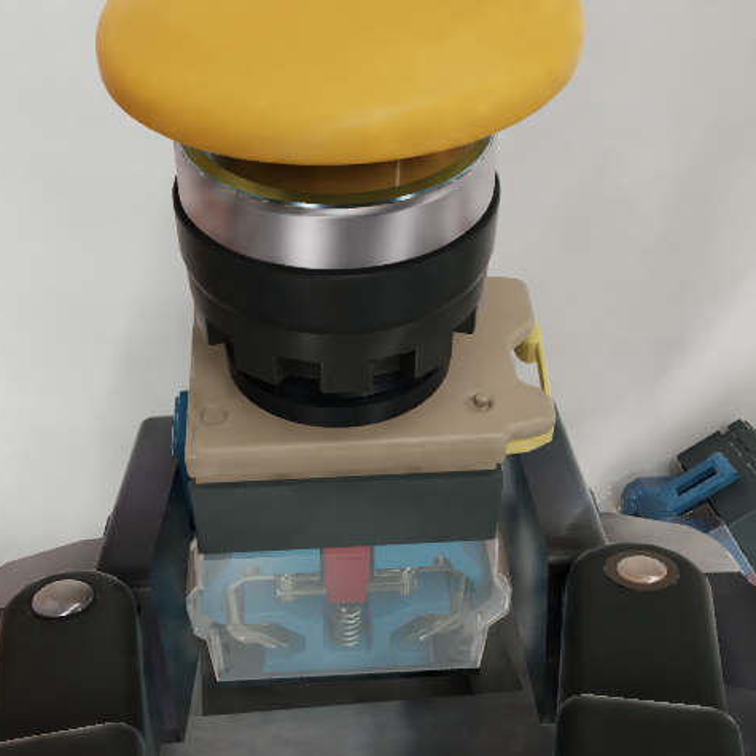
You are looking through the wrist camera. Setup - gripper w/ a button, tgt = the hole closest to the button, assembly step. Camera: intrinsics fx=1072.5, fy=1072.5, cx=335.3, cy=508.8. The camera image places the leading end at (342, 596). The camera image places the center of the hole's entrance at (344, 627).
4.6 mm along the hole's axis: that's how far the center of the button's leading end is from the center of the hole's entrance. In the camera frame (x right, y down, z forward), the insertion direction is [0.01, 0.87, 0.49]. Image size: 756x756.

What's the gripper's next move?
Tilt the button's rear end 18° further from the camera, pivoting on its leading end. Twist it 4° anticlockwise, as seen from its rear end. Then slide it straight in.

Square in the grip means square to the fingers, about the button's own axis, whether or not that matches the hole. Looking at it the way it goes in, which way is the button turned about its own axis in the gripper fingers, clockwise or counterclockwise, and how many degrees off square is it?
2° counterclockwise

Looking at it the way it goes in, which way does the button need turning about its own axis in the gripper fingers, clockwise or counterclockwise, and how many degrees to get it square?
2° clockwise

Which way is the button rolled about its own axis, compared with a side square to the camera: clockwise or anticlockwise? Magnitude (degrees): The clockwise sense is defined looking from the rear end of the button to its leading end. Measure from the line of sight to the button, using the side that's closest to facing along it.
3° anticlockwise

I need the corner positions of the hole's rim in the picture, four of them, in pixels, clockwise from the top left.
(193, 574), (466, 555), (524, 690), (192, 717)

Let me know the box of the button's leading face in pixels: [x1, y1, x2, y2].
[218, 512, 478, 694]

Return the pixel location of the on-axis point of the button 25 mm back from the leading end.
(340, 462)

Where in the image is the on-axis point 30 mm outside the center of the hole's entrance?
(344, 422)

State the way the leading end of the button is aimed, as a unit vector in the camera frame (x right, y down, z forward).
[0.01, 0.68, 0.74]

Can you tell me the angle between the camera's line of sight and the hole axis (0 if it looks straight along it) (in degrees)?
55

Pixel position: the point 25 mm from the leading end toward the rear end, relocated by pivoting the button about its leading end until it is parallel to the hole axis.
(341, 424)

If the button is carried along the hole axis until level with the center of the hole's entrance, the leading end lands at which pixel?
(342, 625)

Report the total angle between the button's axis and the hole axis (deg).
18
